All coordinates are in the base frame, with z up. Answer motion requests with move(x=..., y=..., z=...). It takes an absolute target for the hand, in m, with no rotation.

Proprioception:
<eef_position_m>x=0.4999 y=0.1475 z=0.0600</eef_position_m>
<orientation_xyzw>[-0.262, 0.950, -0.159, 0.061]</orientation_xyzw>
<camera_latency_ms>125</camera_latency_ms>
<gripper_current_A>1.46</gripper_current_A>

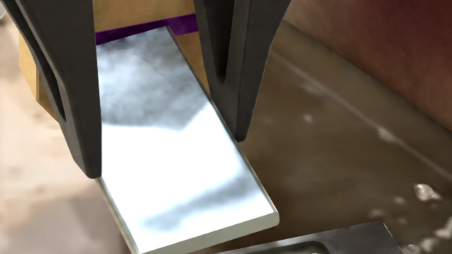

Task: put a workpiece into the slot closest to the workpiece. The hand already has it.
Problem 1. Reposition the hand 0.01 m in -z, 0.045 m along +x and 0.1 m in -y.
move(x=0.5449, y=0.0475, z=0.0500)
